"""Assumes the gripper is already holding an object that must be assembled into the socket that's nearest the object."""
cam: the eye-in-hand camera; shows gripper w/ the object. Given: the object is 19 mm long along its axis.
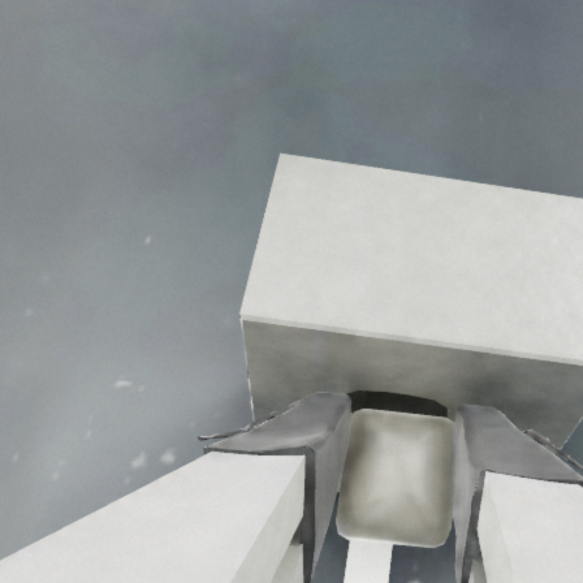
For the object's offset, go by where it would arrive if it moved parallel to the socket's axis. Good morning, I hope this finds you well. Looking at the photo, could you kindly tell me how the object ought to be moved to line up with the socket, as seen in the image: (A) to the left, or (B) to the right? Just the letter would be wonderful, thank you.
A
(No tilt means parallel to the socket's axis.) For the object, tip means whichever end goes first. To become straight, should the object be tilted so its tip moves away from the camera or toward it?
It should be tilted so its tip moves away from the camera.
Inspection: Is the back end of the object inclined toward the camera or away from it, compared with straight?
The back end is inclined 2.9° away from the camera.
